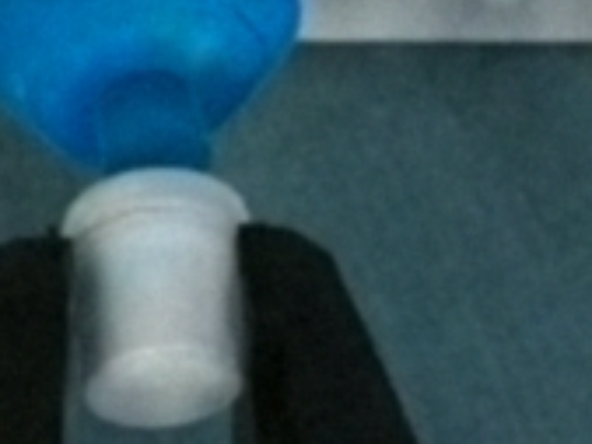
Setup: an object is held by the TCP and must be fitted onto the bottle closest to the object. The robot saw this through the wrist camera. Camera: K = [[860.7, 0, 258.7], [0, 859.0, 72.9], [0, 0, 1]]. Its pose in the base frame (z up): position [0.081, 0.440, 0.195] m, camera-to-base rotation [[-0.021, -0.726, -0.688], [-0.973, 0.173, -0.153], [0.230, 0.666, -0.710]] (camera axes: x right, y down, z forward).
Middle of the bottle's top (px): (158, 166)
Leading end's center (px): (156, 225)
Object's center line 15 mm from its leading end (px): (161, 323)
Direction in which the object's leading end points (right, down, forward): [-0.12, -0.68, 0.72]
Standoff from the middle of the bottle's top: 8.1 mm
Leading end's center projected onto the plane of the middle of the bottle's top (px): (148, 180)
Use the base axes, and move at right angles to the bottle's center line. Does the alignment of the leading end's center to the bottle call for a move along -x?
No
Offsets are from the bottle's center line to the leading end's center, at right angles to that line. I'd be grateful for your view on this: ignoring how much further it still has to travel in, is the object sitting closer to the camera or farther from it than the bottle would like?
farther
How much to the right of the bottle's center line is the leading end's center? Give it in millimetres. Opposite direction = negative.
-1.8
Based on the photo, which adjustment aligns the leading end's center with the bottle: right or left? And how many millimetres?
1.8 mm right
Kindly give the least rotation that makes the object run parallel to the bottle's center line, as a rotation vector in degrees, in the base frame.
[6, 0, 0]
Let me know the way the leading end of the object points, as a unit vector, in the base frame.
[0.00, -0.11, -0.99]
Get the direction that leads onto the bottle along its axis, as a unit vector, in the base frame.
[0.00, 0.00, -1.00]
